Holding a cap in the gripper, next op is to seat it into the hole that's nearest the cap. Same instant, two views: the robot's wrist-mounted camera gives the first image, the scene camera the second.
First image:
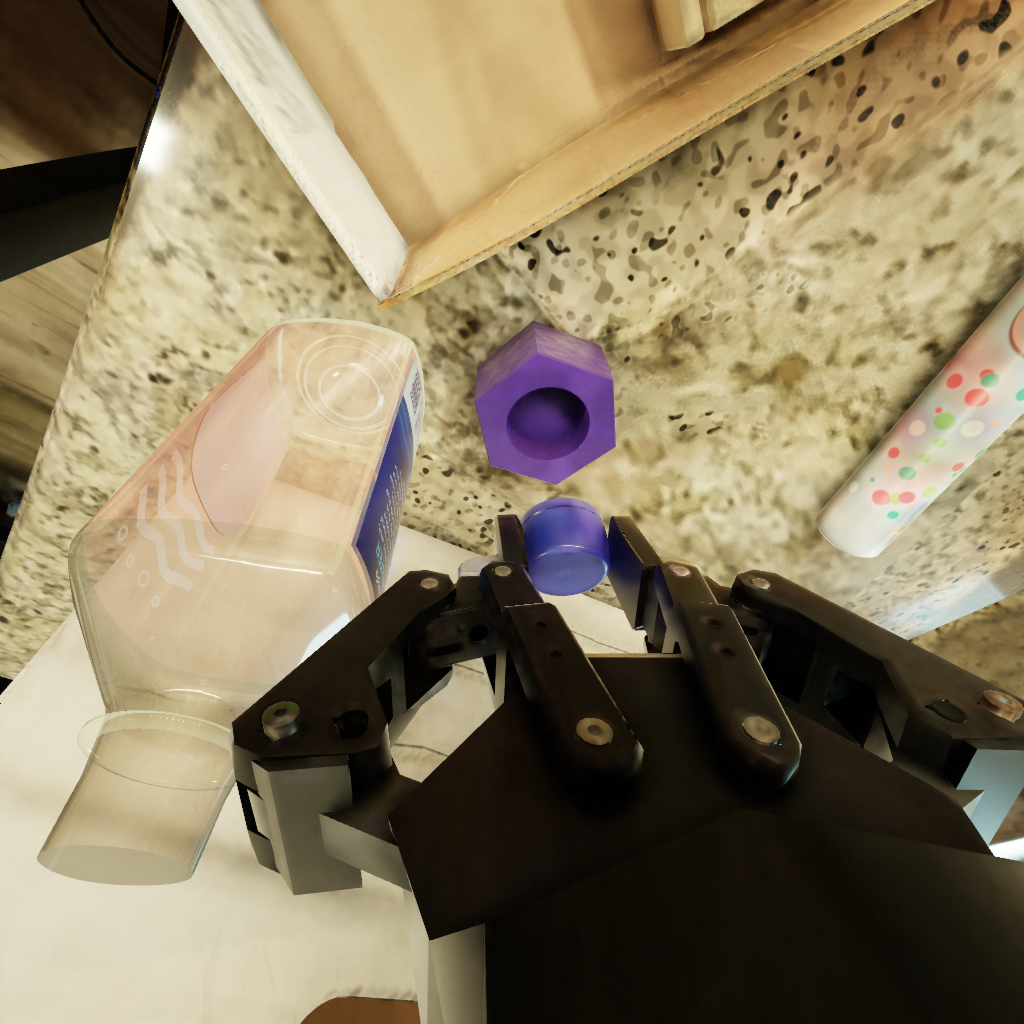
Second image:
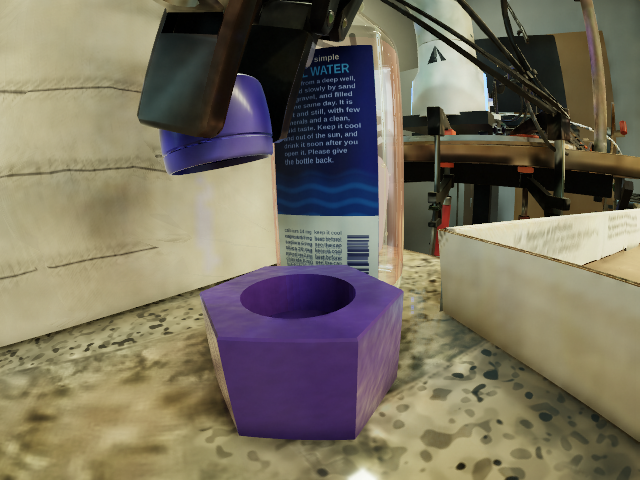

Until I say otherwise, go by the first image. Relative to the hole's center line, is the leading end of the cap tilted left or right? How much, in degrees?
0 degrees
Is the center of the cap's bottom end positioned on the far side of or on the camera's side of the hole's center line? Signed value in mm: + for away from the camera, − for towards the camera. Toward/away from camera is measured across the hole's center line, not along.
20
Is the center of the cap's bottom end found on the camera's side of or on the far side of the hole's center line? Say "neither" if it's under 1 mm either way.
far side
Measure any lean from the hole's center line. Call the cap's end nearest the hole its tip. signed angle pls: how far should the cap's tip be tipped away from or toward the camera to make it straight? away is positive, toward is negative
+7°
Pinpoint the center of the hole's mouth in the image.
(547, 425)
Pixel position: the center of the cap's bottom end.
(560, 525)
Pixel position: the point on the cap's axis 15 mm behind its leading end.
(564, 558)
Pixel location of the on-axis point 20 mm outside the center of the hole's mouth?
(551, 454)
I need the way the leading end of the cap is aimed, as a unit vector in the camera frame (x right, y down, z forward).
[-0.04, -0.74, 0.68]
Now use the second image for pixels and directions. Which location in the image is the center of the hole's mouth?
(297, 292)
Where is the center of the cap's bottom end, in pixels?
(220, 164)
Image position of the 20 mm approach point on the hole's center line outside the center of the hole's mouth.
(293, 222)
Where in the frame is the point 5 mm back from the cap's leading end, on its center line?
(217, 147)
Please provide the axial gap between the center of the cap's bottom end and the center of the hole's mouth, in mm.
36
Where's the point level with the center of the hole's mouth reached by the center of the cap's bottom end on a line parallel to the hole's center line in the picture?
(232, 291)
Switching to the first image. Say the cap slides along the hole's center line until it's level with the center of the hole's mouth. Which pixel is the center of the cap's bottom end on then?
(552, 466)
